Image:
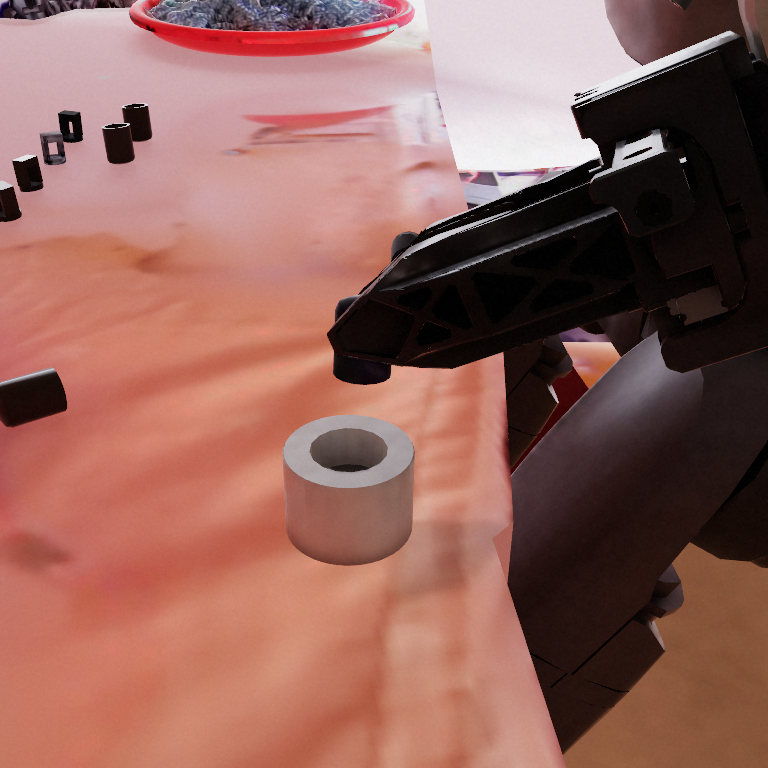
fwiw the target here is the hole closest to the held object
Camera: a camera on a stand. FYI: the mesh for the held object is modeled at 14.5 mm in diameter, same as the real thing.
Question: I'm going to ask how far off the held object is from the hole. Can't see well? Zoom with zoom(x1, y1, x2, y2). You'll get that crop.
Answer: zoom(270, 290, 470, 490)
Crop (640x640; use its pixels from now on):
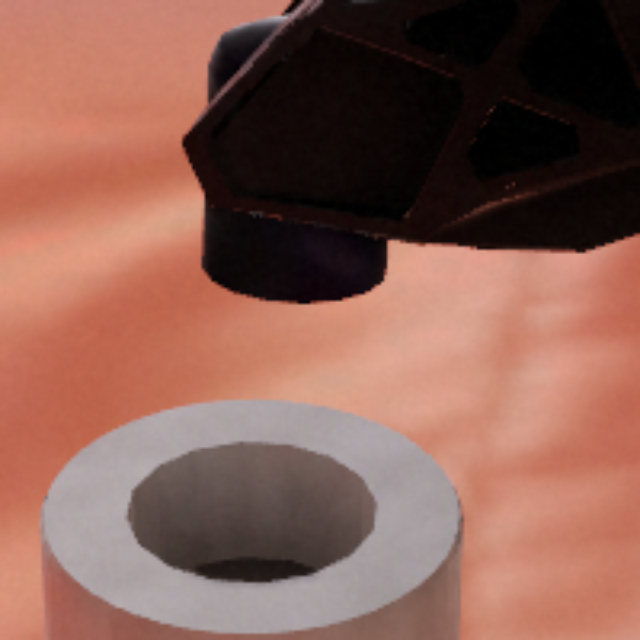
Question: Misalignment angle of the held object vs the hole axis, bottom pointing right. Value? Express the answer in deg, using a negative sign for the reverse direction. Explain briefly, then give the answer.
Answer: Bottom at (294, 266)
10 mm back along its center line: (299, 148)
If it were straight, that would be at (294, 155)
The difference has a component of 5.1 px right
At about 12.83 px/mm, that's 5.1 / 12.83 = 0.4 mm
Its back end leans asin(0.4 / 10) = 2° that way, so its bottom points left
Answer: -2
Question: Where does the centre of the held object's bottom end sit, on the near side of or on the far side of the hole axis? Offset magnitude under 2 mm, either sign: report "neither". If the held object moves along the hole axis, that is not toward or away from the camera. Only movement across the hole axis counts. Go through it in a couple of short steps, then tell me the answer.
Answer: Bottom at (294, 266), hole at (252, 510)
Gap along the axis ≈ 22.5 mm
Pushed straight in, it lands at (294, 502)
Its miss has a component of 7.5 px to the far side
Scale that way ≈ 6.79 px/mm
Offset = 7.5 / 6.79 = 1.1 mm
Answer: neither
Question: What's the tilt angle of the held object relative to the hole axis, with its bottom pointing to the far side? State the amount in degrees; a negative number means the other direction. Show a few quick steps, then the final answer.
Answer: Bottom at (294, 266)
10 mm back along its center line: (299, 148)
If it were straight, that would be at (294, 155)
The difference has a component of 7.3 px to the far side
At about 6.0 px/mm, that's 7.3 / 6.0 = 1.2 mm
Its back end leans asin(1.2 / 10) = 7° that way, so its bottom points to the near side
Answer: -7
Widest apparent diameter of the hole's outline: 248 px
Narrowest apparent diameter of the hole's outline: 139 px
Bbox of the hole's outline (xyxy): [128, 442, 375, 582]
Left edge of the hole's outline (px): (125, 510)
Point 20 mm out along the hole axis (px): (250, 301)
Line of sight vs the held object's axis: 67°
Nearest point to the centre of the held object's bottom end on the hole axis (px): (250, 273)
